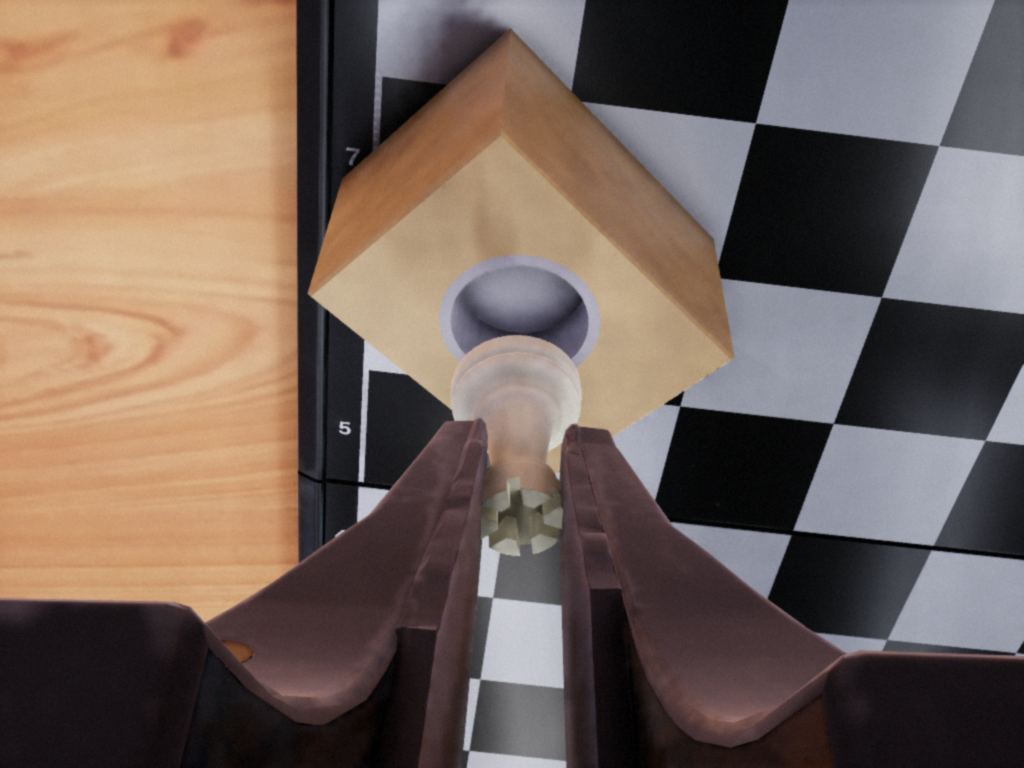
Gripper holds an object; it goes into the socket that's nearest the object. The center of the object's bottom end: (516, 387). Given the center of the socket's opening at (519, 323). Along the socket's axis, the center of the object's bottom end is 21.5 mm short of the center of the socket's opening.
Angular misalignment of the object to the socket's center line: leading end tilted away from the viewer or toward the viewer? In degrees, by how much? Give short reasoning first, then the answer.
Leading end at (516, 387)
20 mm back along its center line: (519, 482)
If it were straight, that would be at (510, 487)
The difference has a component of 5.2 px toward the viewer
At about 5.77 px/mm, that's 5.2 / 5.77 = 0.9 mm
Its rear end leans asin(0.9 / 20) = 3° that way, so its leading end points away from the viewer
So: 3° away
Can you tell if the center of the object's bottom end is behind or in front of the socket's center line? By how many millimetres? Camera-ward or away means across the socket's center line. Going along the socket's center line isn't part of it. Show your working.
Leading end at (516, 387), socket at (519, 323)
Gap along the axis ≈ 21.5 mm
Pushed straight in, it lands at (521, 298)
Its miss has a component of 24.9 px toward the viewer
Scale that way ≈ 5.3 px/mm
Offset = 24.9 / 5.3 = 4.7 mm
So: 4.7 mm in front
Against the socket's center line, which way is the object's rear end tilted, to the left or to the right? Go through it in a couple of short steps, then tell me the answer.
Leading end at (516, 387)
20 mm back along its center line: (519, 482)
If it were straight, that would be at (510, 487)
The difference has a component of 8.4 px to the right
At about 7.99 px/mm, that's 8.4 / 7.99 = 1.1 mm
Its rear end leans asin(1.1 / 20) = 3° that way, so its leading end points to the left
So: right
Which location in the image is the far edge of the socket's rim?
(516, 376)
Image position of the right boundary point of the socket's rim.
(588, 327)
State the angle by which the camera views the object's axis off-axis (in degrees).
37
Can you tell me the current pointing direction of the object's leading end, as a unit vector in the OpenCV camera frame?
[-0.02, -0.60, 0.80]
